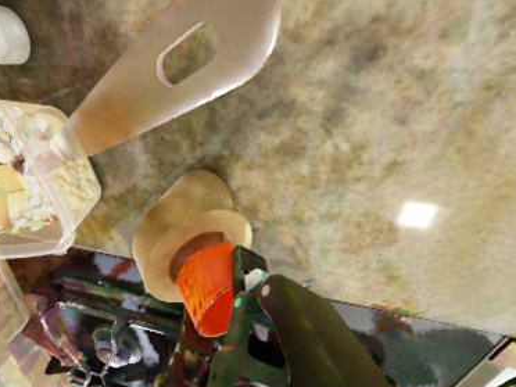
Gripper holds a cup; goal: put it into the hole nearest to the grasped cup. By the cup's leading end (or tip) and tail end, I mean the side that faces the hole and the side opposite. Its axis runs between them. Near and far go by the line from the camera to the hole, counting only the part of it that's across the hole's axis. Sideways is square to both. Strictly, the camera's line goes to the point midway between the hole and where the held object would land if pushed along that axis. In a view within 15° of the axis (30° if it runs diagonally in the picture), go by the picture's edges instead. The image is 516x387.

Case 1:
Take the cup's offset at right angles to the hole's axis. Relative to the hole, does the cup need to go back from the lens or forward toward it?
Forward toward the lens, 3.2 mm.
